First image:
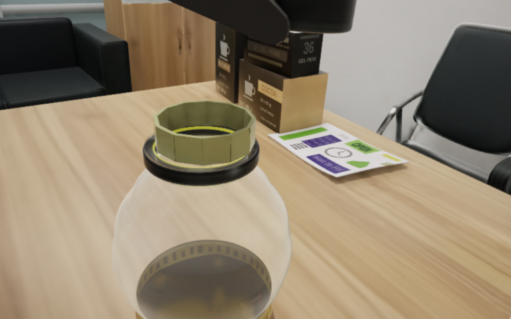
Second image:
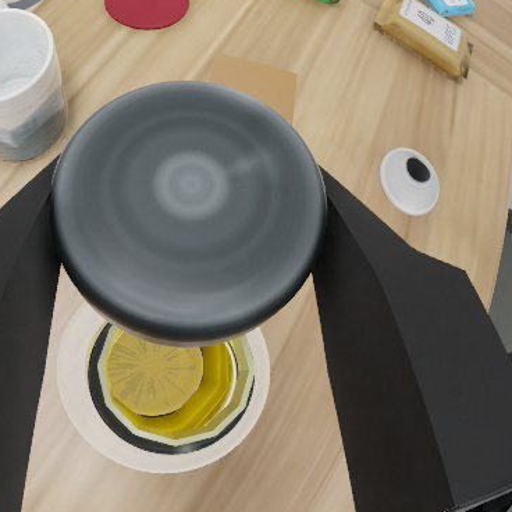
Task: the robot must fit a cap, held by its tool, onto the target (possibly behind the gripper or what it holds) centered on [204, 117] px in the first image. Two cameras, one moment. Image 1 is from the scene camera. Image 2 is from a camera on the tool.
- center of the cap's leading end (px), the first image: x=279, y=21
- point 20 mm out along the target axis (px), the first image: x=203, y=59
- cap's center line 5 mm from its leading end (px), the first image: x=281, y=2
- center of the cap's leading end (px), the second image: x=186, y=220
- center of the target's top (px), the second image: x=177, y=370
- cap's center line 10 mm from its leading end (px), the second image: x=189, y=194
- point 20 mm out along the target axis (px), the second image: x=187, y=372
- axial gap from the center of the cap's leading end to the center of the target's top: 0.0339 m
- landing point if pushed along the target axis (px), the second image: x=170, y=265
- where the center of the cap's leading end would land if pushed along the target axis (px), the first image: x=271, y=129

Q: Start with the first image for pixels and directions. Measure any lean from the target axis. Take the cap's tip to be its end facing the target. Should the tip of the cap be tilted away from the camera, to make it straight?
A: Yes

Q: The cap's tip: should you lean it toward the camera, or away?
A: away

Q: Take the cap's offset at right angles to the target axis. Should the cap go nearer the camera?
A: No

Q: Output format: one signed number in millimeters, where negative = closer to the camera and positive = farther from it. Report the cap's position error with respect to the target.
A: -9.4

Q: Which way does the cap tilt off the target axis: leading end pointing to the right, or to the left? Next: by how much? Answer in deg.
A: left, 3.7 deg

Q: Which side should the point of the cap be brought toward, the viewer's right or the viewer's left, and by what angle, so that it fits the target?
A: The viewer's right, 3.7°

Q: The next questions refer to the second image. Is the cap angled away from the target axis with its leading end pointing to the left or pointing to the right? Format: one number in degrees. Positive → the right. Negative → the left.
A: 3.4
